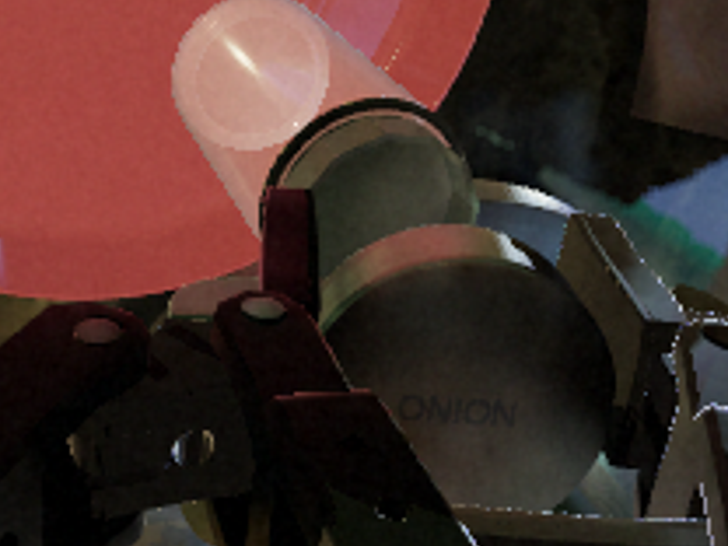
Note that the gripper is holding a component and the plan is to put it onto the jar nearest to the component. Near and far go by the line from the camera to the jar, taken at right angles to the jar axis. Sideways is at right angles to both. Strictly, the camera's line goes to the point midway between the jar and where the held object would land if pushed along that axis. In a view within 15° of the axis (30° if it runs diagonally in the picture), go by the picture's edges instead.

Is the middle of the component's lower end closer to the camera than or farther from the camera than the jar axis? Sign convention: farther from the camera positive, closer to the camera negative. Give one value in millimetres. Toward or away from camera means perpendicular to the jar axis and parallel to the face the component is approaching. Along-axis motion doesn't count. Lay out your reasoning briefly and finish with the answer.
Leading end at (440, 365), jar at (387, 227)
Gap along the axis ≈ 45.9 mm
Pushed straight on, it lands at (330, 224)
Its miss has a component of 37.7 px closer to the camera
Scale that way ≈ 4.49 px/mm
Offset = 37.7 / 4.49 = 8.4 mm
Answer: -8.4
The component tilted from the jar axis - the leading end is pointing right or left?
right
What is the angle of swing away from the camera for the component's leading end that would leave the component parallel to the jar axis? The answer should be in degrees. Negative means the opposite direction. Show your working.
Leading end at (440, 365)
10 mm back along its center line: (452, 399)
If it were straight, that would be at (472, 405)
The difference has a component of 14.8 px closer to the camera
At about 5.3 px/mm, that's 14.8 / 5.3 = 2.8 mm
Its rear end leans asin(2.8 / 10) = 16° that way, so its leading end points farther from the camera
Answer: -16
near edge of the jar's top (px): (332, 159)
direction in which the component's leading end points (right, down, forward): [-0.03, -0.31, 0.95]
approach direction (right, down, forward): [-0.31, -0.42, 0.85]
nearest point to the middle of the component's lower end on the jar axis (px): (508, 364)
